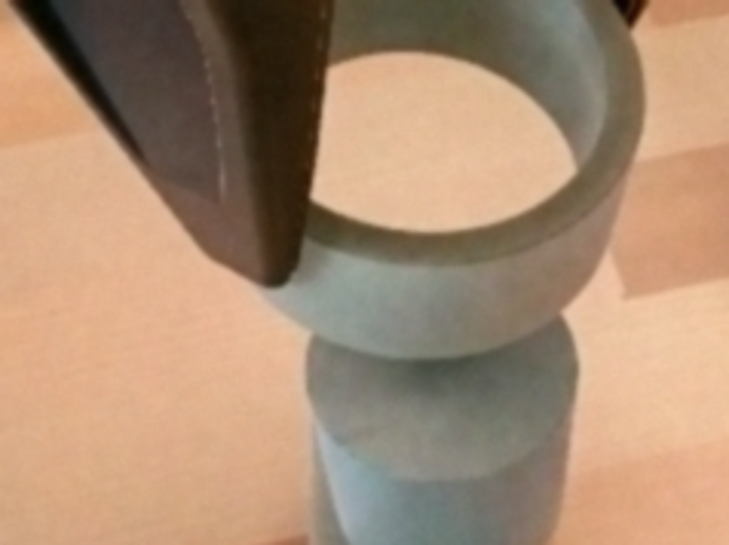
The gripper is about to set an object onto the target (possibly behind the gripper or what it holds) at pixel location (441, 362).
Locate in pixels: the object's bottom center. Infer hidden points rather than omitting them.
[416, 184]
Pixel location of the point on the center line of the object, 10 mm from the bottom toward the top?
[419, 112]
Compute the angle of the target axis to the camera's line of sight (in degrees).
35
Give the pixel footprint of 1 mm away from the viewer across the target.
8.0
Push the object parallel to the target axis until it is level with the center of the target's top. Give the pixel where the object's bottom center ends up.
[422, 264]
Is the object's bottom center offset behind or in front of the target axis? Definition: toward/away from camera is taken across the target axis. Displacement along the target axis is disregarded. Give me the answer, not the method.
behind
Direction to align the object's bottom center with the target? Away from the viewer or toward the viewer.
toward
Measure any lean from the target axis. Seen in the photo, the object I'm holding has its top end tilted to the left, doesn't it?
No
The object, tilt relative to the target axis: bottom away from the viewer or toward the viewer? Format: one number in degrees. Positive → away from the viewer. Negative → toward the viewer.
5
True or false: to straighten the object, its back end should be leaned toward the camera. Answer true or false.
false
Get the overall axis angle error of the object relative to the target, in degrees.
7
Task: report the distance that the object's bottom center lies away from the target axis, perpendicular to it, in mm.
13
